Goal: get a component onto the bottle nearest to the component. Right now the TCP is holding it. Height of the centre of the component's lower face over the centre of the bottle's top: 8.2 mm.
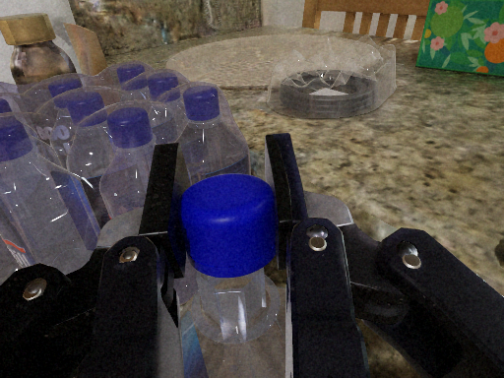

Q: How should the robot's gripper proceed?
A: Tilt the component's top 7° closer to the camera, pivoting on its lower end. Move the component 2 mm left. Then push it straight on.
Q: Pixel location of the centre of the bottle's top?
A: (230, 265)
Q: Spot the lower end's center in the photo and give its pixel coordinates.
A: (233, 246)
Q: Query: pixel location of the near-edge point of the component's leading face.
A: (237, 277)
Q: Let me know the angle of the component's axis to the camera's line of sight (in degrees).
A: 53°
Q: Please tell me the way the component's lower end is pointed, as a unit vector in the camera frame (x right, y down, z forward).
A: [0.09, 0.88, 0.46]
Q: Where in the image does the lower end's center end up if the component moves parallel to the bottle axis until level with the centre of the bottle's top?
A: (235, 264)
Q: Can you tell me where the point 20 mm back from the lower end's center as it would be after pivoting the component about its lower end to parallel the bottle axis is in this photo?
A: (227, 196)
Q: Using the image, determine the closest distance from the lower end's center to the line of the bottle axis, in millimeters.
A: 2 mm
